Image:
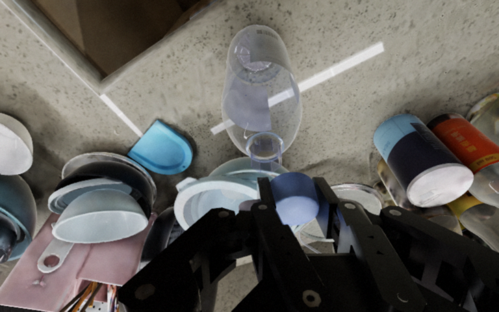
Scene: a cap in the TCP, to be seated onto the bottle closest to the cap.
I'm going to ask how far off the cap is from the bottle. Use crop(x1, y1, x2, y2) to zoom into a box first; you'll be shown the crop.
crop(210, 110, 340, 240)
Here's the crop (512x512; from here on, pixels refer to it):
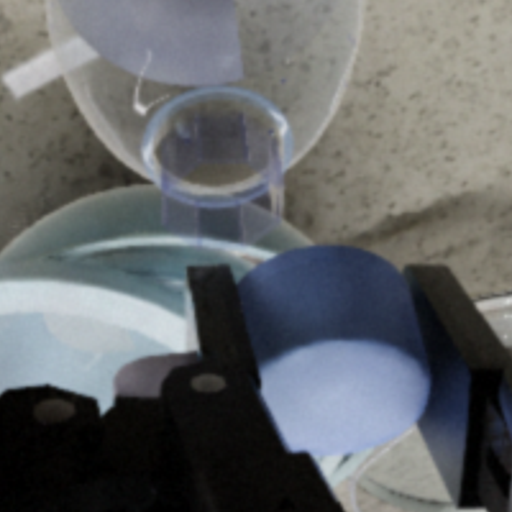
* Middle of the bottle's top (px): [222, 205]
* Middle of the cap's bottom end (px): [317, 309]
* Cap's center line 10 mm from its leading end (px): [326, 357]
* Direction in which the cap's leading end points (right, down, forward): [-0.01, -0.65, 0.76]
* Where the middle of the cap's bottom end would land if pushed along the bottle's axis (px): [295, 186]

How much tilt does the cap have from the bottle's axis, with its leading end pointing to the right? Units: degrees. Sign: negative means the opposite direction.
0

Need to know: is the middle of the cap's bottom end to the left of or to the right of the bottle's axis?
Right

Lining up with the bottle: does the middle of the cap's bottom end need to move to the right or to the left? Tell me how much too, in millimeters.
14.1 mm left

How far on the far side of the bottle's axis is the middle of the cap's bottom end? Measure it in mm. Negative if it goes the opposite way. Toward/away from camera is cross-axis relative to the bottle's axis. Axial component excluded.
-2.4

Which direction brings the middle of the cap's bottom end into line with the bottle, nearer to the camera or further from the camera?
Further

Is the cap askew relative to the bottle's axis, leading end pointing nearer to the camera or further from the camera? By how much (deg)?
1 degree nearer
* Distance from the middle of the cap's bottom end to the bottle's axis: 14.3 mm
